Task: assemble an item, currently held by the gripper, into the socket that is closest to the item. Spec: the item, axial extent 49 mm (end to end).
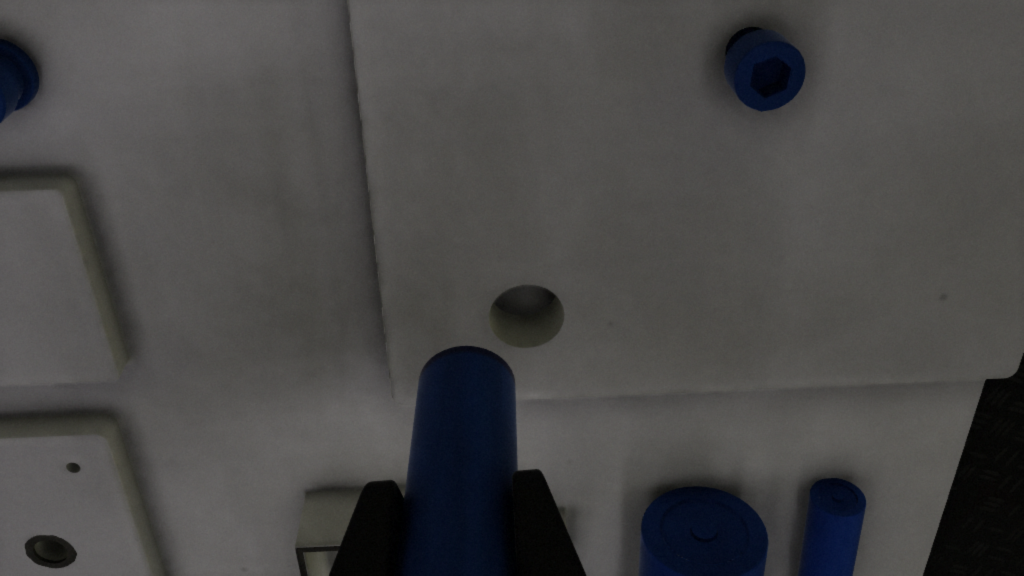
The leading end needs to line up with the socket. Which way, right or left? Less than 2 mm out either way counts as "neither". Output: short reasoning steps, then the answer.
Leading end at (467,383), socket at (526,317)
Gap along the axis ≈ 49.8 mm
Pushed straight in, it lands at (466,240)
Its miss has a component of 55.6 px left
Scale that way ≈ 4.58 px/mm
Offset = 55.6 / 4.58 = 12.1 mm
Answer: right
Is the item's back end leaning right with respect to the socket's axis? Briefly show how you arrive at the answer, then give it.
Leading end at (467,383)
30 mm back along its center line: (460,516)
If it were straight, that would be at (468,517)
The difference has a component of 7.1 px left
At about 7.29 px/mm, that's 7.1 / 7.29 = 1.0 mm
Its back end leans asin(1.0 / 30) = 2° that way, so its leading end points right
Answer: no
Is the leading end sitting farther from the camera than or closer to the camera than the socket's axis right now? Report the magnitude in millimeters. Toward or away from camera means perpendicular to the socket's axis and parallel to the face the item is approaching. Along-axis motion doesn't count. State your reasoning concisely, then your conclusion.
Leading end at (467,383), socket at (526,317)
Gap along the axis ≈ 49.8 mm
Pushed straight in, it lands at (466,240)
Its miss has a component of 80.9 px closer to the camera
Scale that way ≈ 3.92 px/mm
Offset = 80.9 / 3.92 = 20.6 mm
Answer: closer, 20.6 mm
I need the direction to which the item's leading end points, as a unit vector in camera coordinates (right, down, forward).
[-0.01, -0.52, 0.86]
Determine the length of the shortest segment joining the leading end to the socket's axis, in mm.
24.0 mm
